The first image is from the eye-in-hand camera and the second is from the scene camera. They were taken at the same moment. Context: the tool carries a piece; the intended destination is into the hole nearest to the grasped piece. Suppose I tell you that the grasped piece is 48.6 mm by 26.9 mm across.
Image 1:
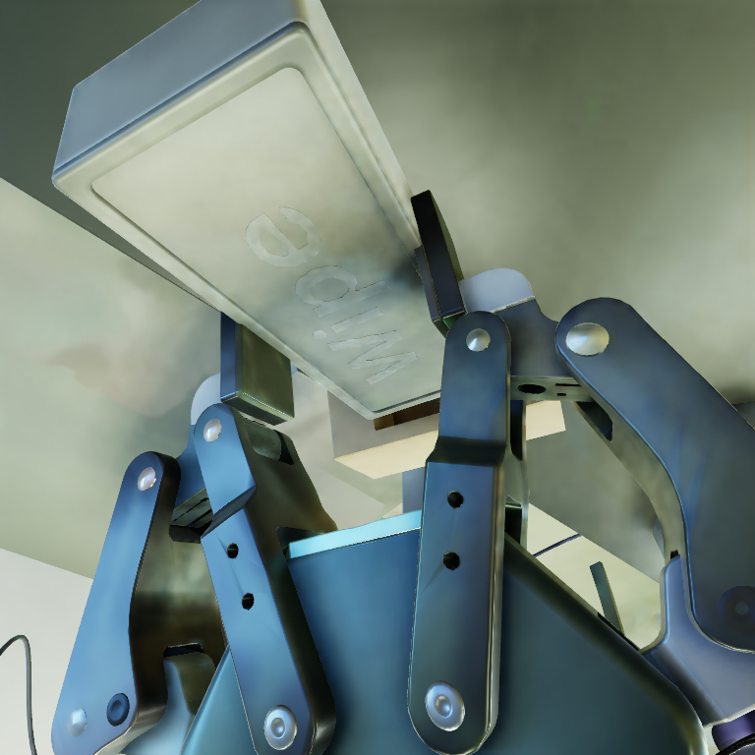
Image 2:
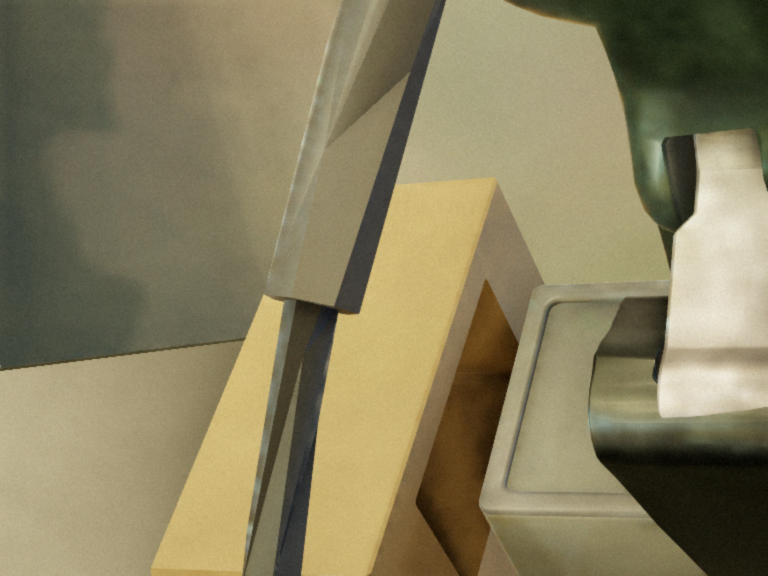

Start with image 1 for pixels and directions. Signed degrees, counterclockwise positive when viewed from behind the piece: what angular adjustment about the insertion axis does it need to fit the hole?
-2
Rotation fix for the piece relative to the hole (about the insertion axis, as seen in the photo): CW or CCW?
CW
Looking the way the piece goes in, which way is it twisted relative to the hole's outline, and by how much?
Counterclockwise, 2°
